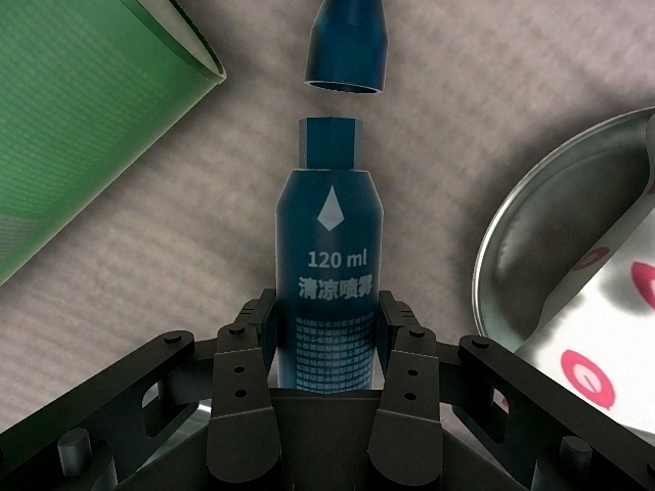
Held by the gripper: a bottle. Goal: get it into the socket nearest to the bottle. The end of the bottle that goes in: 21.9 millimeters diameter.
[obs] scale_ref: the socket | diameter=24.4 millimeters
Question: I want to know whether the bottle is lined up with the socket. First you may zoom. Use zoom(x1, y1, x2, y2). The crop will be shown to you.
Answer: zoom(250, 10, 570, 330)
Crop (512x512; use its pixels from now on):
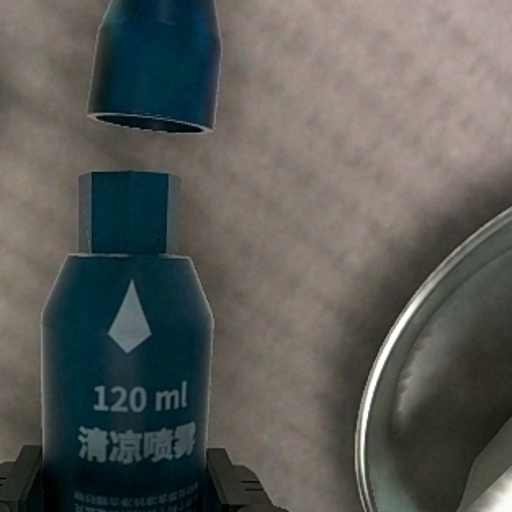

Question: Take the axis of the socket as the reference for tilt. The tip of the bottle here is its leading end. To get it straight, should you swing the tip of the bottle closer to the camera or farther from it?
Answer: closer

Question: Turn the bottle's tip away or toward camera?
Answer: toward

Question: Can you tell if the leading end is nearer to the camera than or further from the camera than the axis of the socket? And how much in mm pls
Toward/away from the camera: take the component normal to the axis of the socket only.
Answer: Unclear from this view: somewhere between 11.0 mm nearer and 3.0 mm further. A closer look or another angle would help.

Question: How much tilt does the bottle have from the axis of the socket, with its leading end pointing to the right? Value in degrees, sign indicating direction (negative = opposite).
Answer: -6

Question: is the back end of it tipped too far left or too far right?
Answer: right
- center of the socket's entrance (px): (149, 124)
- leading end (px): (129, 176)
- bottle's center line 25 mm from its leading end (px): (127, 285)
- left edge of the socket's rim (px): (95, 117)
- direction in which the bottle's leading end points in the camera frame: [0.02, -0.97, -0.24]
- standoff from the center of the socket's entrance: 11.7 mm
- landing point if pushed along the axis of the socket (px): (136, 121)
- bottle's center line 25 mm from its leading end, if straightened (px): (117, 284)
